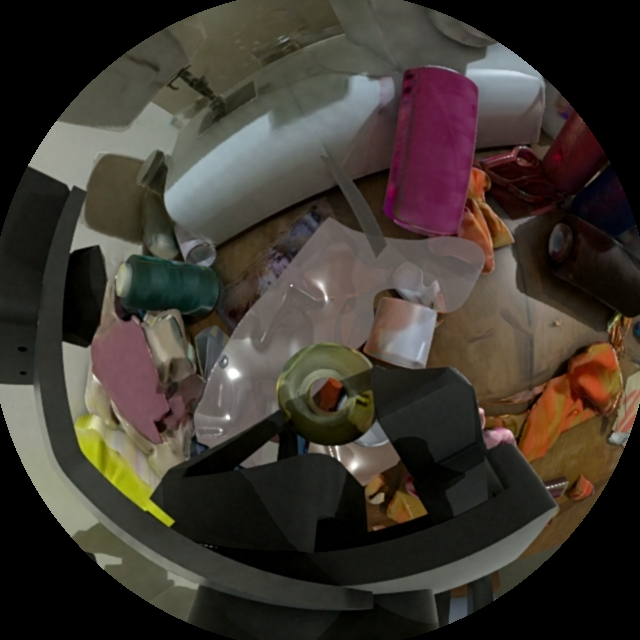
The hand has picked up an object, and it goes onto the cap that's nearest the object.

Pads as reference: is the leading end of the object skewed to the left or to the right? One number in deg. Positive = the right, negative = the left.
0
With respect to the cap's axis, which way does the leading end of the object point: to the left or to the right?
left
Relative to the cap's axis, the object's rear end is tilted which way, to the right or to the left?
right
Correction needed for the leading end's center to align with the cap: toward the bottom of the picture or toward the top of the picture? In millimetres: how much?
down, 21.4 mm
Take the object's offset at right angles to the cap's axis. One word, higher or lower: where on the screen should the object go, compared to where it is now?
lower
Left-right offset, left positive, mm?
18.9 mm
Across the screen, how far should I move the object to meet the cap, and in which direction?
18.9 mm to the right
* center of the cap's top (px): [368, 418]
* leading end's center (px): [330, 393]
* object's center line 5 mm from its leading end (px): [328, 395]
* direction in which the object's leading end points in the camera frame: [0.27, 0.10, 0.96]
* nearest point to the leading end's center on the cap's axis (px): [361, 431]
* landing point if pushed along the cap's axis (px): [340, 385]
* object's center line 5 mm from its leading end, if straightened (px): [327, 396]
